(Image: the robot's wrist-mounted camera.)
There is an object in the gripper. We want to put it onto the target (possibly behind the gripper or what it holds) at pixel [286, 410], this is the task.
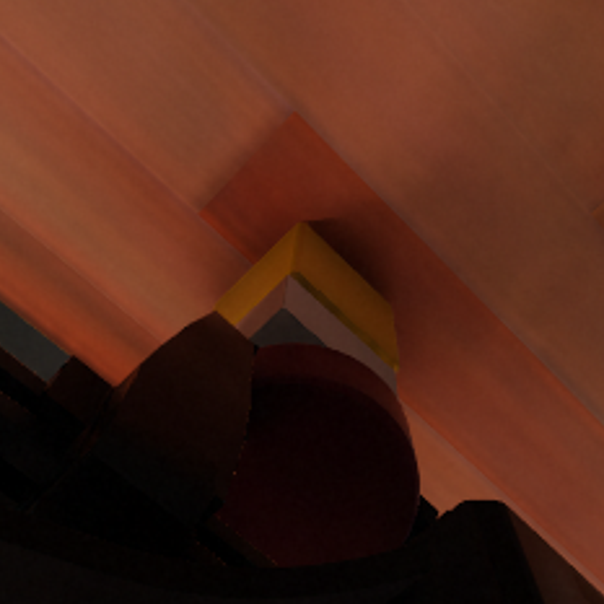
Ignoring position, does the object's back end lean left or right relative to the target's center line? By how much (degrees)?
5° right
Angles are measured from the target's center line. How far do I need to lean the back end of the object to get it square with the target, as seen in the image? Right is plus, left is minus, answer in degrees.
-5°
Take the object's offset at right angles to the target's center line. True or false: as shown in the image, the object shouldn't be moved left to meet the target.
False
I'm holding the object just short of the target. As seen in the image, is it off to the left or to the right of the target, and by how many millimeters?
To the right, 2 mm
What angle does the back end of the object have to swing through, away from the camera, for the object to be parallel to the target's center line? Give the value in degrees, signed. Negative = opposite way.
+9
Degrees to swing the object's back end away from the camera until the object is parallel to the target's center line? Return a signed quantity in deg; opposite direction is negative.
+9
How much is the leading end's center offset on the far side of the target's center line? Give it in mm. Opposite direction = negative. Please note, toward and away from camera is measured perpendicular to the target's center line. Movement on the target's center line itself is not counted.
+3
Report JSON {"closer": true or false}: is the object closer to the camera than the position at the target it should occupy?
{"closer": false}
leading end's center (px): (291, 452)
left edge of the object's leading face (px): (172, 444)
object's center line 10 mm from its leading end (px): (294, 481)
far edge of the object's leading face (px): (282, 553)
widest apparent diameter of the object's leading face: 237 px
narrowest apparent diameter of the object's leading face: 211 px
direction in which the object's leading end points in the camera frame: [-0.05, -0.35, 0.93]
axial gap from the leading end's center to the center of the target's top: 8 mm
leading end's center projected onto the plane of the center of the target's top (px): (294, 426)
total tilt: 10°
